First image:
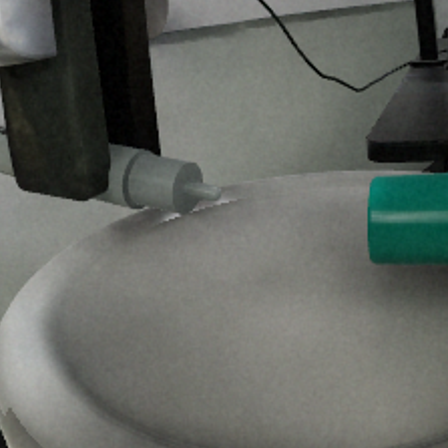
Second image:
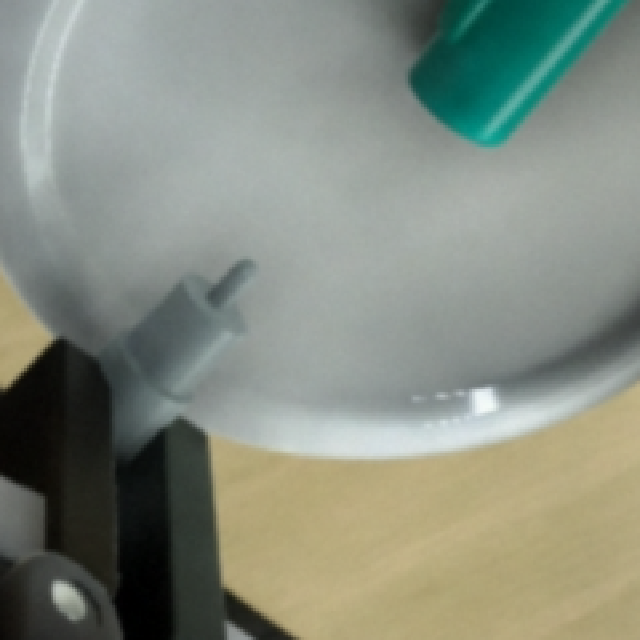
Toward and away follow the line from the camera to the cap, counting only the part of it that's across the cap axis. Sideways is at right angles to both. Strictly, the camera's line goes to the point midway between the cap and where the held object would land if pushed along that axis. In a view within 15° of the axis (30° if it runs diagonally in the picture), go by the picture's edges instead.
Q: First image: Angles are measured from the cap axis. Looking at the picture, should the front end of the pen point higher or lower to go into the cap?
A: higher
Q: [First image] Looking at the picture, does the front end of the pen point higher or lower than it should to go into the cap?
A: lower
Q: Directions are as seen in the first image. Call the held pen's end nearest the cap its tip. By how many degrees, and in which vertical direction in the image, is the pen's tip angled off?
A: 10° down
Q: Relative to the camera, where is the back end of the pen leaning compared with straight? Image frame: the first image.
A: Away from the camera
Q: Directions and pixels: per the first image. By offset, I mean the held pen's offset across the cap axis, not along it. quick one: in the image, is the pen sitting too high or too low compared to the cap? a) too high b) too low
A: a
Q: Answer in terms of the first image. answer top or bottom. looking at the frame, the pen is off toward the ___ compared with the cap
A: top
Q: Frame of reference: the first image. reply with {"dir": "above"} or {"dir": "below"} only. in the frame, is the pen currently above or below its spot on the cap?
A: {"dir": "above"}
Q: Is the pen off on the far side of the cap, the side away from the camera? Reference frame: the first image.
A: Yes
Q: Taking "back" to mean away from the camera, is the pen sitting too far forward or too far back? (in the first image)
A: too far back
